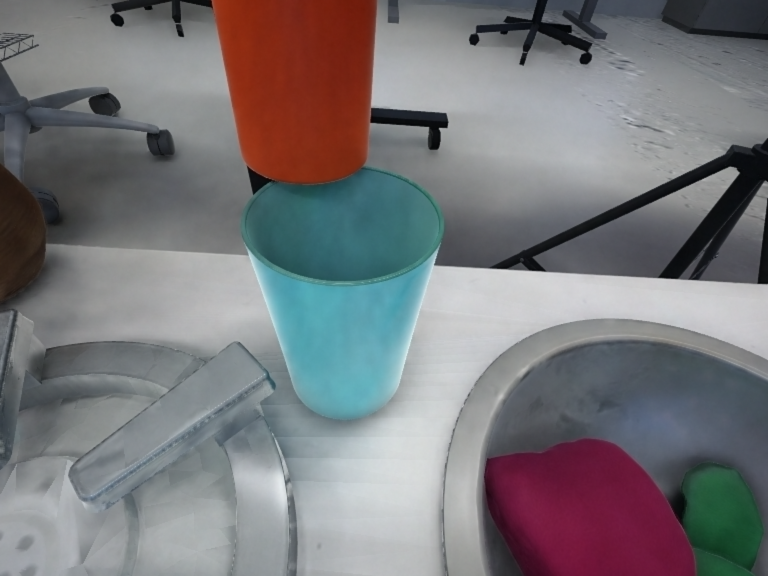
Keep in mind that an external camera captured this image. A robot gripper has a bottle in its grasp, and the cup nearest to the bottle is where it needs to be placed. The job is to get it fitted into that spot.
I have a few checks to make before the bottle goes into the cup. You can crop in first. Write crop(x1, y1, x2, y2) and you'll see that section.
crop(110, 0, 490, 380)
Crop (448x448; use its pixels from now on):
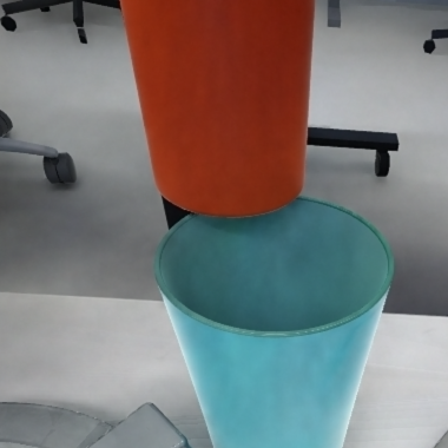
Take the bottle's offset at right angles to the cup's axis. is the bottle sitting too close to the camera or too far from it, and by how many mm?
too far from the camera, 25.5 mm
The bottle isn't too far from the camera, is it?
Yes, it is.
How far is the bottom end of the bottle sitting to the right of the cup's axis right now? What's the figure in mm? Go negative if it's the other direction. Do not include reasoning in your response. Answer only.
-8.7
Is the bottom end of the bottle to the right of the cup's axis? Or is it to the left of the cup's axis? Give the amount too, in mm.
Left, 8.7 mm
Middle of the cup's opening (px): [276, 252]
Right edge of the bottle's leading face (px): [303, 183]
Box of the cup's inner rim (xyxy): [159, 196, 388, 330]
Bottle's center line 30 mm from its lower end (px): [222, 29]
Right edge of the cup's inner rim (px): [385, 248]
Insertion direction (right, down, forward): [-0.06, 0.70, 0.72]
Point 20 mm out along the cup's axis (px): [275, 153]
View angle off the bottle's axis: 64°
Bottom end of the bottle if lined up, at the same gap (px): [276, 243]
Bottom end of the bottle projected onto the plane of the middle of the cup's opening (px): [232, 190]
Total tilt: 1°
